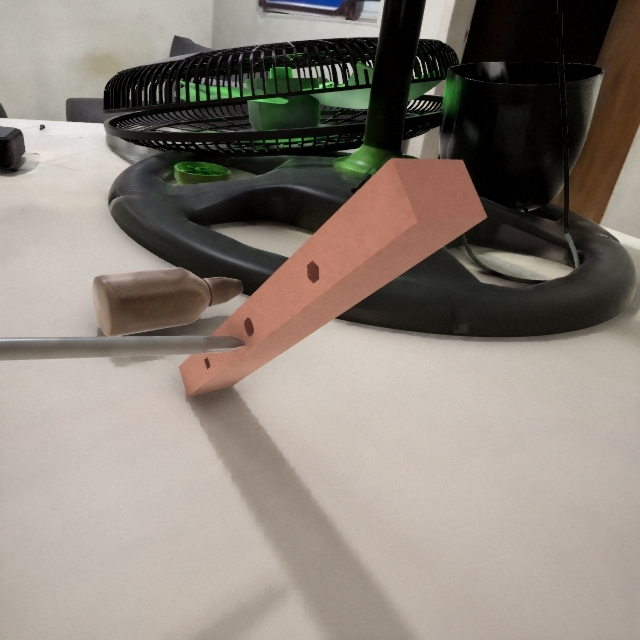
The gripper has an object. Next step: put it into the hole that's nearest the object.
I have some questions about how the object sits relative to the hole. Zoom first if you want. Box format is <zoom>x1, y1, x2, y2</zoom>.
<zoom>140, 270, 280, 410</zoom>
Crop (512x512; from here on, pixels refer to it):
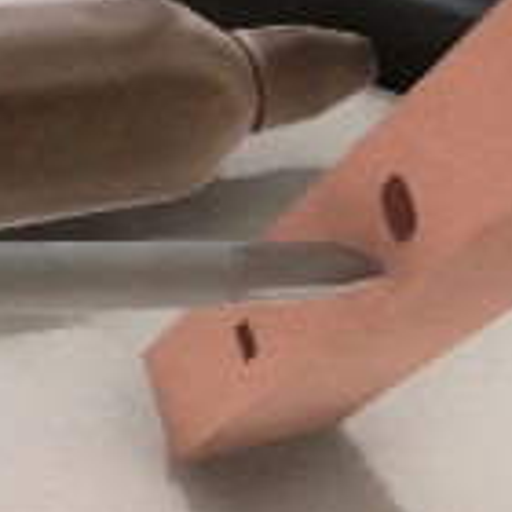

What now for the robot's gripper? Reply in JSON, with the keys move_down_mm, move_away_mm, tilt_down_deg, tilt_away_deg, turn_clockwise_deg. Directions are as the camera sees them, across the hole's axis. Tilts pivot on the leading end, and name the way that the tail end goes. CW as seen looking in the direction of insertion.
{"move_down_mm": -5.2, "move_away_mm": -3.1, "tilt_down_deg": 10, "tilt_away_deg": 4, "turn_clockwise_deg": 0}

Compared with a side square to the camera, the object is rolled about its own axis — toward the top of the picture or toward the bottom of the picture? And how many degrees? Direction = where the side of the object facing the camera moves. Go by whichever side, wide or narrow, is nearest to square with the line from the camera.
Can't tell exactly from this view: somewhere between 43 degrees up and 14 degrees up. A closer look or another angle would help.

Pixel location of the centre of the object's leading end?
[381, 270]

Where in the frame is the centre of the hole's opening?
[398, 209]

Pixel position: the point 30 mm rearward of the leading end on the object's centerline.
[56, 276]

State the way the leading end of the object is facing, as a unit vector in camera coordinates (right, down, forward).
[0.79, 0.01, 0.61]

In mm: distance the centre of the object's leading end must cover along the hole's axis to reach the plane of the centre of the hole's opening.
1.3 mm

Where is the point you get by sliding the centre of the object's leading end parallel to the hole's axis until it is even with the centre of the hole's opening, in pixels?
[395, 267]

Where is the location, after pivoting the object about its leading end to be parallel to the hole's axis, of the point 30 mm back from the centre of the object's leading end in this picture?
[54, 339]

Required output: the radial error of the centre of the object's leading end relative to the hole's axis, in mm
6.0 mm
